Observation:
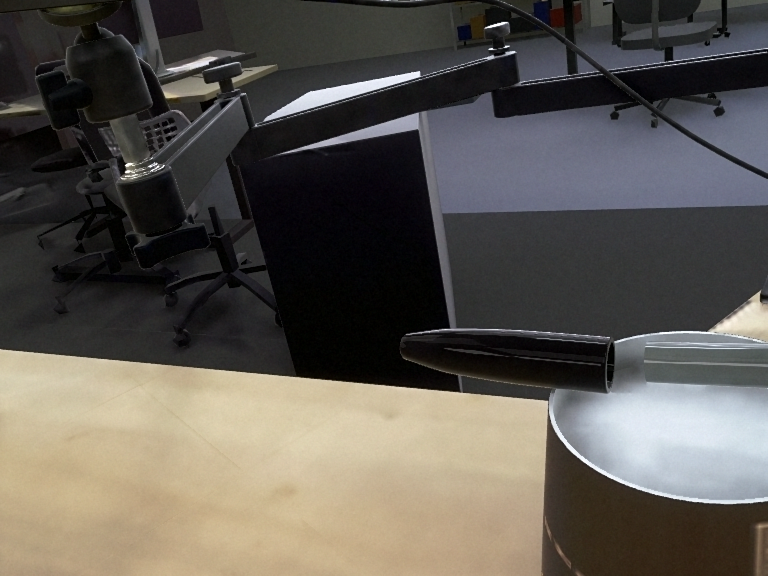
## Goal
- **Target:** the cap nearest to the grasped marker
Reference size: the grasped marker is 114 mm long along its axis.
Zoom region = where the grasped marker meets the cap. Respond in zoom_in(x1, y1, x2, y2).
zoom_in(550, 260, 750, 460)
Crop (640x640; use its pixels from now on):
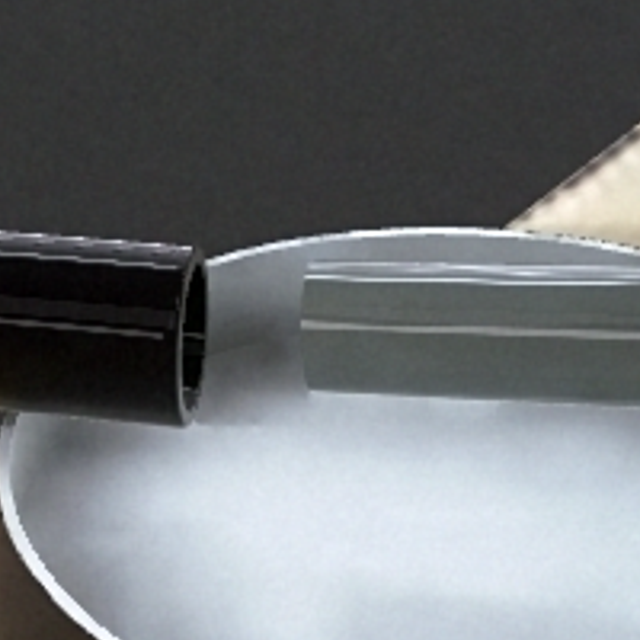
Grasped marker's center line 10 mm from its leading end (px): [473, 331]
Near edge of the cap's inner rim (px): [181, 336]
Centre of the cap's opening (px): [193, 336]
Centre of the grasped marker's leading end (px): [312, 325]

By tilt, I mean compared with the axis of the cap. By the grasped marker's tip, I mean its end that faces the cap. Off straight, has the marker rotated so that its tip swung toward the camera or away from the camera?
Away from the camera
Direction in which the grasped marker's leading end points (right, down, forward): [-0.87, 0.02, 0.50]
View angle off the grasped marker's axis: 81°

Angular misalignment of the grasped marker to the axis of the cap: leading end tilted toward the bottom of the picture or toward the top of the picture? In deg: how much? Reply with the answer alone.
3° down

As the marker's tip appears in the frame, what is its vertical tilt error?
Tip tilted down
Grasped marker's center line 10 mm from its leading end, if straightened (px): [474, 340]
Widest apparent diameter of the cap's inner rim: 149 px
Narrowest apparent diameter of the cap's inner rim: 23 px
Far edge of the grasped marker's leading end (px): [323, 326]
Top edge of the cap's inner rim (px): [198, 261]
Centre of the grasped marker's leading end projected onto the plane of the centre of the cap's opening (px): [193, 315]
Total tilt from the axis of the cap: 5°
